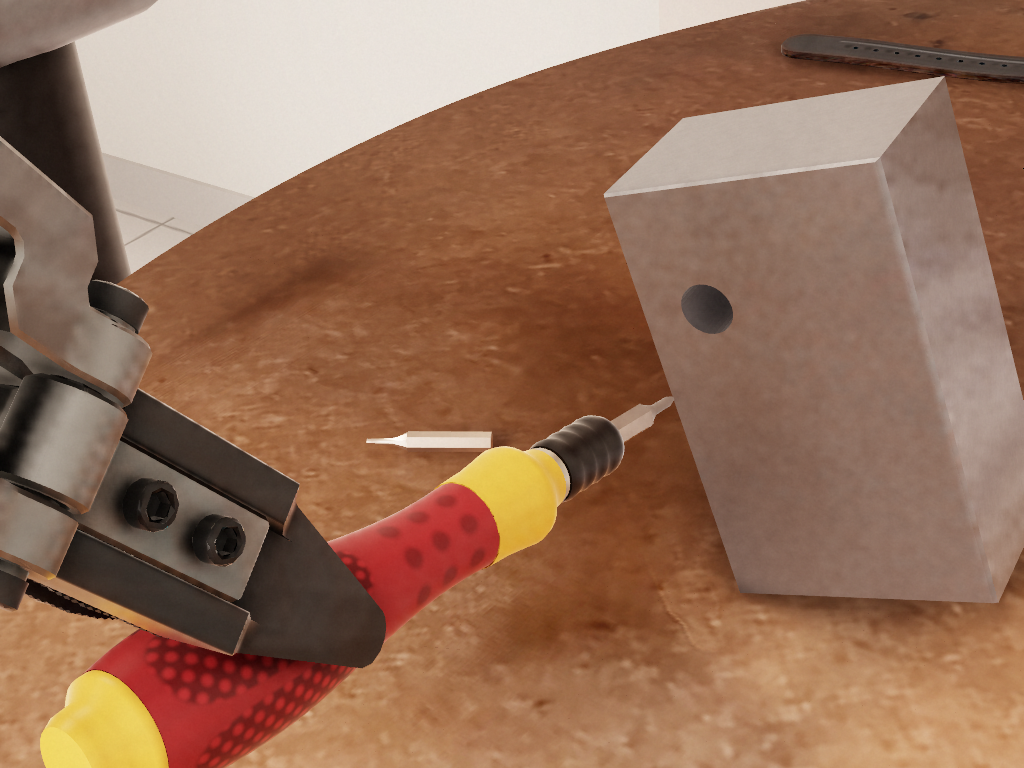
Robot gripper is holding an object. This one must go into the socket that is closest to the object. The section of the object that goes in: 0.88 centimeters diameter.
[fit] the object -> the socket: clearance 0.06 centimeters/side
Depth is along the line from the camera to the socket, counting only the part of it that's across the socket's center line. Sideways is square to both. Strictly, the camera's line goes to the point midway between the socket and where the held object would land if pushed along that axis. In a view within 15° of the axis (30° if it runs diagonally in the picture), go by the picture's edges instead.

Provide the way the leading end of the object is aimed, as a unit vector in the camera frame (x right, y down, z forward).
[0.62, -0.33, 0.71]
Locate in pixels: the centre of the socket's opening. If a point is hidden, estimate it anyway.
(706, 309)
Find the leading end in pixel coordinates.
(672, 398)
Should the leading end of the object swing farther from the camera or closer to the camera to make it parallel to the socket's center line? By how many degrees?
closer, 3 degrees
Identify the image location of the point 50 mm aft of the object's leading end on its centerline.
(484, 513)
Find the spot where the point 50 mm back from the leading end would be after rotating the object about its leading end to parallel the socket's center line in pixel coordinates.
(529, 575)
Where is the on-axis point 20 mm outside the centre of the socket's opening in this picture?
(658, 366)
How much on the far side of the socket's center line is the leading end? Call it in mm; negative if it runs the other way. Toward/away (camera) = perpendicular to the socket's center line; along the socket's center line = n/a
2.9
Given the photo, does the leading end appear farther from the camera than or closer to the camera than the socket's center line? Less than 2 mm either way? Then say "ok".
farther
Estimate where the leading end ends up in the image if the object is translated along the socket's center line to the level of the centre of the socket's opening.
(721, 337)
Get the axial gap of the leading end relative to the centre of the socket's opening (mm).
20.7 mm
